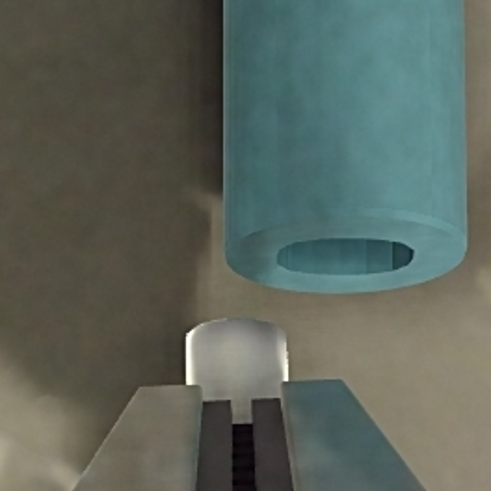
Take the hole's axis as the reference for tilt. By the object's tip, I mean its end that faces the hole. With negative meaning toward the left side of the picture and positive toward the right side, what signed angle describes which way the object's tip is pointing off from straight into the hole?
-2°
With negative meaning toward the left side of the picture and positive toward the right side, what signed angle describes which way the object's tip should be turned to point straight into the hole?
+2°
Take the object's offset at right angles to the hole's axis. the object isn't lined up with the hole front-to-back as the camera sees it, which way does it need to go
forward, toward the camera
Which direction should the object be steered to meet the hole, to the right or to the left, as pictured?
It should be steered to the right.
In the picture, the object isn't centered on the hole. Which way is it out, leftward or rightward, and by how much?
Leftward, 8 mm
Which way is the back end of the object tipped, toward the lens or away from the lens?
Toward the lens
